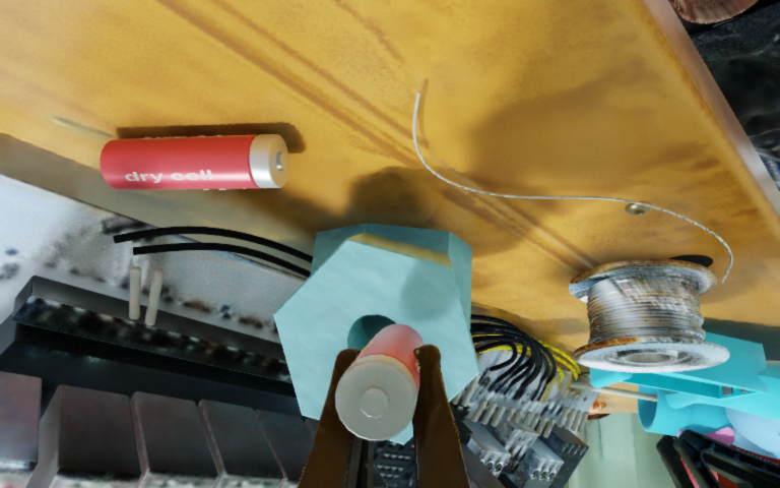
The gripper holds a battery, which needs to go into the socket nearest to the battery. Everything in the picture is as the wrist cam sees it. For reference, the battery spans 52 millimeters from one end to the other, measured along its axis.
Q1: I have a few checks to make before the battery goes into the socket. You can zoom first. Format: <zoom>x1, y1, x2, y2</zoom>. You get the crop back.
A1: <zoom>310, 300, 480, 470</zoom>
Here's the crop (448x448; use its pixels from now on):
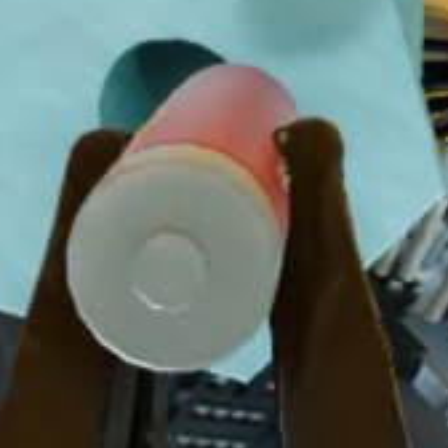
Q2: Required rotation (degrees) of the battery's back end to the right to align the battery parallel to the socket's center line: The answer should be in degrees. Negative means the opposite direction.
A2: 1
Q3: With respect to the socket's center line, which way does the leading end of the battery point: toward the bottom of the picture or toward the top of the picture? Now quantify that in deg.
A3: Down, 5 degrees
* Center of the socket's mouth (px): (172, 113)
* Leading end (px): (233, 132)
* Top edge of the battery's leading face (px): (234, 61)
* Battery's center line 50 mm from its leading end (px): (171, 265)
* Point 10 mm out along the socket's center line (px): (161, 138)
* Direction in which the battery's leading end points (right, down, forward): [0.10, 0.02, 0.99]
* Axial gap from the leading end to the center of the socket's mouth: 5.5 mm
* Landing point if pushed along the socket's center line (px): (236, 118)
